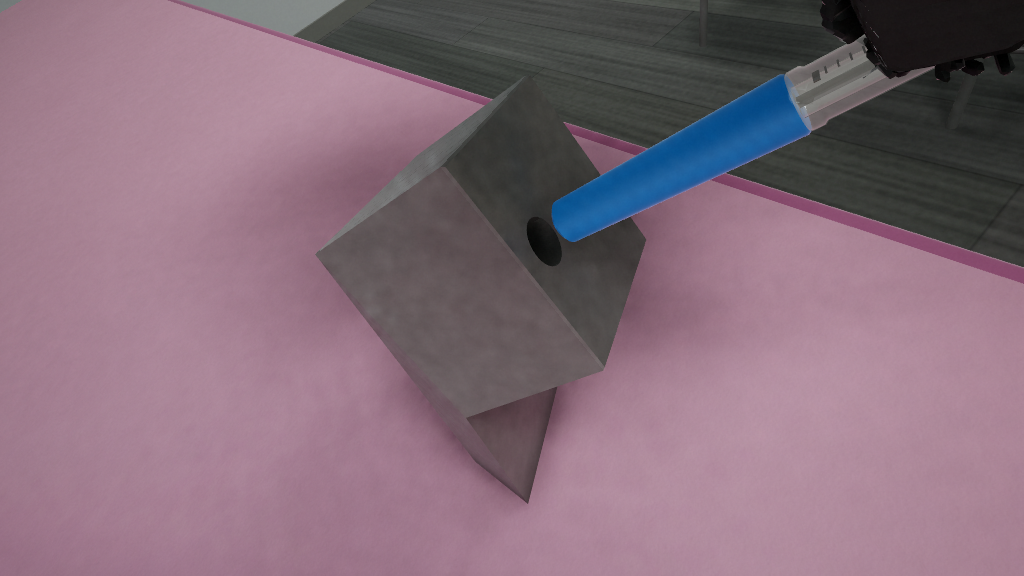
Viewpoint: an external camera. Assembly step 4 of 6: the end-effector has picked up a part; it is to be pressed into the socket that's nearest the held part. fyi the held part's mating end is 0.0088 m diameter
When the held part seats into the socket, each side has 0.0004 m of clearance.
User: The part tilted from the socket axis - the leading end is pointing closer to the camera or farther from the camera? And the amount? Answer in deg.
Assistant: 1 degree closer
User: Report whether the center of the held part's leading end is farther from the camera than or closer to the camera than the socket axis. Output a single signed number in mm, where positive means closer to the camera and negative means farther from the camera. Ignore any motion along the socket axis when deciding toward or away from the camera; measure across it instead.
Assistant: 0.6
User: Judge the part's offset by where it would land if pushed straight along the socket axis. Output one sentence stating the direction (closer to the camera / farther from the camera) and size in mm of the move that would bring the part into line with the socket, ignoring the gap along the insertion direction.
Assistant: Move it 0.6 mm farther from the camera.
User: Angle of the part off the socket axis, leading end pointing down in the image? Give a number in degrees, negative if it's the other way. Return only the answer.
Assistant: -1
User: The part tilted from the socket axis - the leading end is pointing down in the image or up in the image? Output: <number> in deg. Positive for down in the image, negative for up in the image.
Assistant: -1
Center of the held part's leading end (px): (562, 223)
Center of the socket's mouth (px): (544, 241)
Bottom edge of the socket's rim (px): (557, 265)
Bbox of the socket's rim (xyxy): [526, 216, 561, 266]
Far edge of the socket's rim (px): (556, 234)
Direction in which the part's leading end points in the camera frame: [-0.74, 0.35, 0.57]
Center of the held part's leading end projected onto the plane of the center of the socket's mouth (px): (539, 235)
